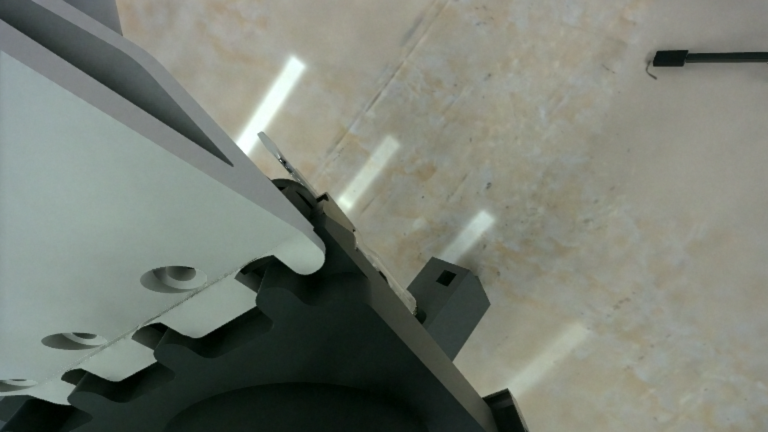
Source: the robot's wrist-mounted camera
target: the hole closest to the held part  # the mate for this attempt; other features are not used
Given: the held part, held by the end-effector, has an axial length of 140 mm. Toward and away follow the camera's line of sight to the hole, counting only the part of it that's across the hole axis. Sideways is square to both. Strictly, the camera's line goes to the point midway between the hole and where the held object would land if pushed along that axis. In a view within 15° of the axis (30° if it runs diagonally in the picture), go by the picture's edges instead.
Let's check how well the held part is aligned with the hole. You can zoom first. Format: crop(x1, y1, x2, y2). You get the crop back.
crop(350, 260, 450, 360)
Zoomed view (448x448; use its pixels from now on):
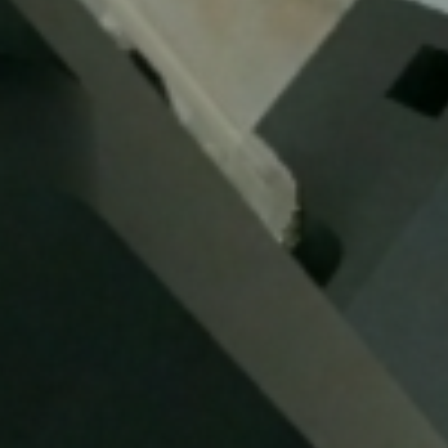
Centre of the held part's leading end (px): (271, 230)
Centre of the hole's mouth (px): (293, 261)
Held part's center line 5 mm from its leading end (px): (255, 211)
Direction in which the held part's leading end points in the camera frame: [0.50, 0.70, 0.51]
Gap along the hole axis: 6.1 mm
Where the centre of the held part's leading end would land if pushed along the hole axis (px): (290, 253)
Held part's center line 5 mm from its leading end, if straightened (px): (255, 211)

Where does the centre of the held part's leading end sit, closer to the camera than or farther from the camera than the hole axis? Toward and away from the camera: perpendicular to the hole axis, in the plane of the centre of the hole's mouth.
Farther

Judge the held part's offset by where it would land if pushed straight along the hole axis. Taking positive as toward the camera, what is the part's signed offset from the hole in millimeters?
-1.6 mm

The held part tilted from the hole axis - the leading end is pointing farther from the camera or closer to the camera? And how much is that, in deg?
1 degree farther
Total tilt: 1 degree
